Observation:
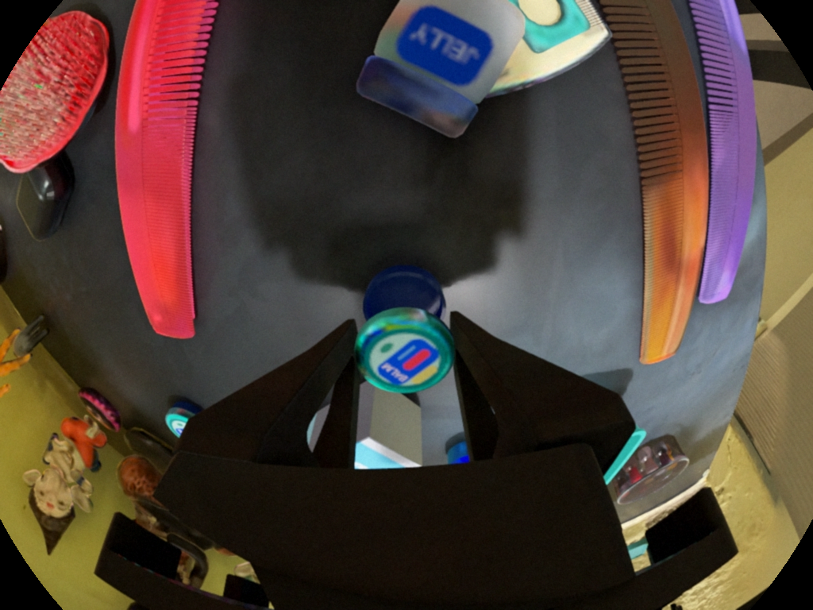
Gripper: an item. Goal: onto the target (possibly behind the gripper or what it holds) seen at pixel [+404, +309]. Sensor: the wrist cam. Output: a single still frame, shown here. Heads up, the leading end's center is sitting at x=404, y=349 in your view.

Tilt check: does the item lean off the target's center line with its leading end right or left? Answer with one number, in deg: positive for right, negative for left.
-2

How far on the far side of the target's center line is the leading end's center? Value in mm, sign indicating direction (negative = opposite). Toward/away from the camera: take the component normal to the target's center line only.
+4.1

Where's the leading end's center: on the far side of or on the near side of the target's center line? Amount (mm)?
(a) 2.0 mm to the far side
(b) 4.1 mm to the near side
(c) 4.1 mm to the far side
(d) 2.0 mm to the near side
c

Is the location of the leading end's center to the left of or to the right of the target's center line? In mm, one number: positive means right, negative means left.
+0.6

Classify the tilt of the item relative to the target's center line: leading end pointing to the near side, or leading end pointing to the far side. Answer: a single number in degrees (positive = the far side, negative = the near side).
+1
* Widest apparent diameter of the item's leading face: 98 px
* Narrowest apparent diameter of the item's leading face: 76 px
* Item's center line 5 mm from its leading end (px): x=405, y=358
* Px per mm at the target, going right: 2.4
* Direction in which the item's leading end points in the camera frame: [-0.02, -0.53, 0.85]

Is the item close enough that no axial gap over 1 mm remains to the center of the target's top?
No
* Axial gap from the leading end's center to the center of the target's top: 20.2 mm
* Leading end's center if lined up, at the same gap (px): x=403, y=340
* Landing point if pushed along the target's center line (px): x=405, y=317
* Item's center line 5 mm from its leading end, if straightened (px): x=404, y=358
